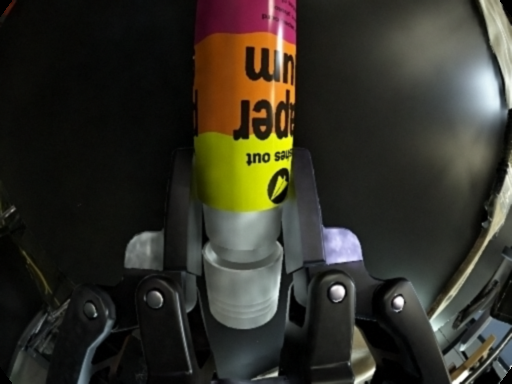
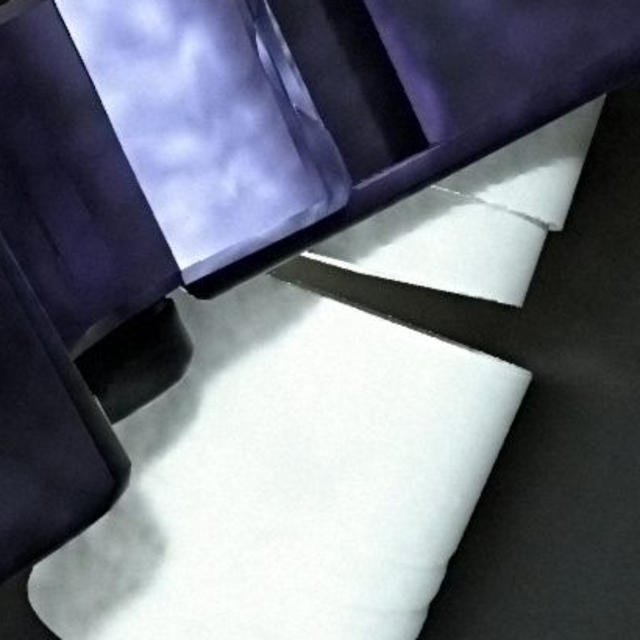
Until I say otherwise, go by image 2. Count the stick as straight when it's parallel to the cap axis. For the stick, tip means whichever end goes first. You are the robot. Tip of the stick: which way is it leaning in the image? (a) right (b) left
a
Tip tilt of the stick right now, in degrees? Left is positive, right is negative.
-6.2°
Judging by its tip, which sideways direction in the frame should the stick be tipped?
Left
